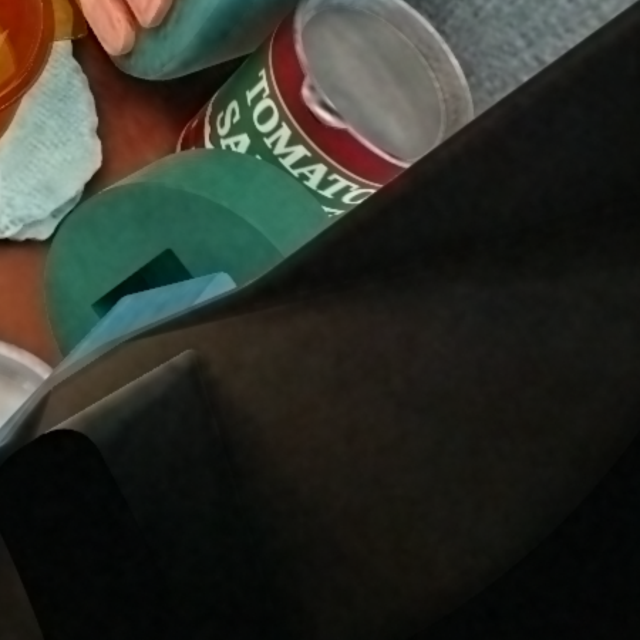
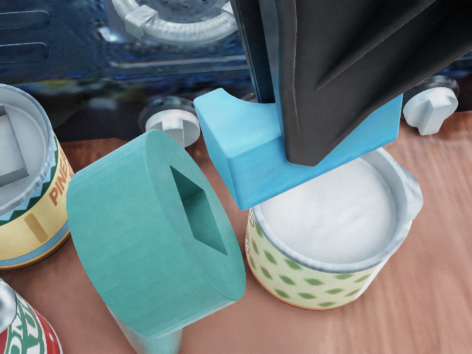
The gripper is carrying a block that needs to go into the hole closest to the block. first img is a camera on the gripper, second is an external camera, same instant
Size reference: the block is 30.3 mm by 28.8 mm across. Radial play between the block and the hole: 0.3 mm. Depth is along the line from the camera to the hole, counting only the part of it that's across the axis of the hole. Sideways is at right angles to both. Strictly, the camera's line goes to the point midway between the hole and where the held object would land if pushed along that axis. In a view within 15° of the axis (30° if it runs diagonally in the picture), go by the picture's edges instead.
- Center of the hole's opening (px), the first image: [168, 330]
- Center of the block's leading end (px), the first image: [217, 344]
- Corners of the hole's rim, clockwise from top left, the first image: [89, 305], [169, 246], [256, 358], [167, 404]
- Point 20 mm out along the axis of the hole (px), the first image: [126, 378]
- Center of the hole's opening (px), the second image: [199, 211]
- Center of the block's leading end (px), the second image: [216, 156]
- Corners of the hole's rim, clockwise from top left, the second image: [169, 164], [204, 190], [228, 256], [194, 238]
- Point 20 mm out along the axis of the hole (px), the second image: [245, 187]
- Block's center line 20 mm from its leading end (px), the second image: [269, 132]
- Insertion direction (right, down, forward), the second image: [-0.86, 0.46, 0.20]
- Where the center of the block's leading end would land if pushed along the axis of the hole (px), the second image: [166, 184]
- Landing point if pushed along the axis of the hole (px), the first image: [251, 296]
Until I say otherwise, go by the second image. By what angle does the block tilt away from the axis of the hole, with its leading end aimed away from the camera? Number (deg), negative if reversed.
-20
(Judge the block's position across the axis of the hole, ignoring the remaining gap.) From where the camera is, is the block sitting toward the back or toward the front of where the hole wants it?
front
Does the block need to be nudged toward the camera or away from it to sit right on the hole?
Away from it
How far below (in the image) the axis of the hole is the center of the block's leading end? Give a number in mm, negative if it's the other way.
-14.3
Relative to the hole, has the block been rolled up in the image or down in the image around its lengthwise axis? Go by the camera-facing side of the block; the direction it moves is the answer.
Up
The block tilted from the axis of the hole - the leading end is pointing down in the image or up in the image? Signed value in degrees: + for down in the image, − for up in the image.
-4
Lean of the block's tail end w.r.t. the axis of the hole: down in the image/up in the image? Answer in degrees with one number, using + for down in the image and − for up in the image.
4
